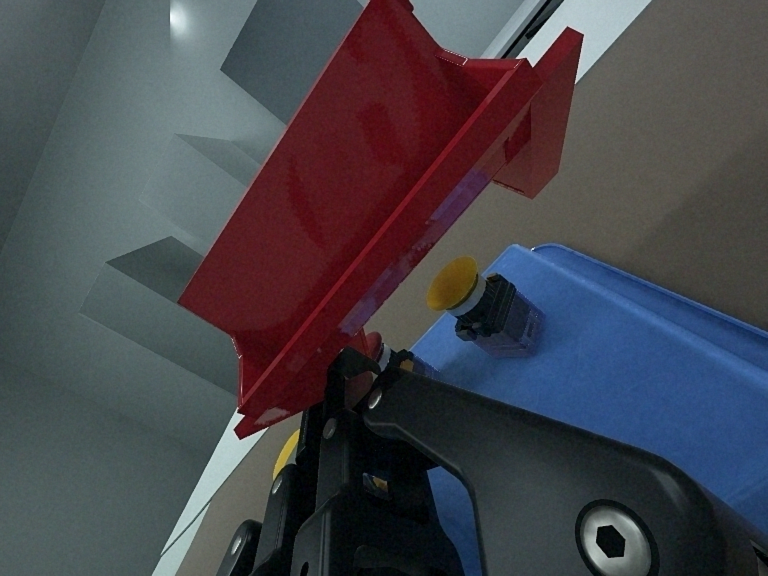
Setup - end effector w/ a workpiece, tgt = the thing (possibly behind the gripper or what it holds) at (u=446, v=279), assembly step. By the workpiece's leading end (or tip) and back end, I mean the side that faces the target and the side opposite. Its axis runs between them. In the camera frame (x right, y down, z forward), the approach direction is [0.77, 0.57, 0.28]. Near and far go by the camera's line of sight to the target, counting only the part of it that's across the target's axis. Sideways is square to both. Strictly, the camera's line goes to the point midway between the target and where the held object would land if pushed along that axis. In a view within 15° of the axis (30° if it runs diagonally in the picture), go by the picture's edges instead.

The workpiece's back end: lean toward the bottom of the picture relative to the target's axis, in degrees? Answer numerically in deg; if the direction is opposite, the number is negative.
2

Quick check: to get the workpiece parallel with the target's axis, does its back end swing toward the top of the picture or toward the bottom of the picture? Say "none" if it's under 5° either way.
none

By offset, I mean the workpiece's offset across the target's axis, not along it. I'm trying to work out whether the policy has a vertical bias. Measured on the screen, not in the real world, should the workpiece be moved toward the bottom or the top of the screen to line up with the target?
Bottom

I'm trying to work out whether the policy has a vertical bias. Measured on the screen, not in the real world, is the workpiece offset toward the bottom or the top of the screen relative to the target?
Top

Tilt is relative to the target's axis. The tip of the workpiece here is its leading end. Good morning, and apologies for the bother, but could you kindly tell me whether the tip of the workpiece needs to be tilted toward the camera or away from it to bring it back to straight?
Toward

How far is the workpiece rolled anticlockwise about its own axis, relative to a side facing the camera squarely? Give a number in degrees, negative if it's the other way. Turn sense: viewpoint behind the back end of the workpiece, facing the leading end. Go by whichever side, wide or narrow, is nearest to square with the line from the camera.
-6

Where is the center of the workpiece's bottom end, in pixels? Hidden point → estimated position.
[398, 229]

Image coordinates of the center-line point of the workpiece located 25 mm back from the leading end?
[364, 203]

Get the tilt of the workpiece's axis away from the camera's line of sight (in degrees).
66

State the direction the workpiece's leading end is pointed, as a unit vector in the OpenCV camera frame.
[0.74, 0.47, 0.47]

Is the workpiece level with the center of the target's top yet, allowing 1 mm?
No

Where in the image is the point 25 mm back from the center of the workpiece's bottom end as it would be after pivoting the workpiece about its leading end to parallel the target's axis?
[364, 201]

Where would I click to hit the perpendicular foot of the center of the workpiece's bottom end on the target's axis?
[393, 236]

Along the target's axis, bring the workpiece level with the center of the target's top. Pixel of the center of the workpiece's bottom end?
[451, 273]
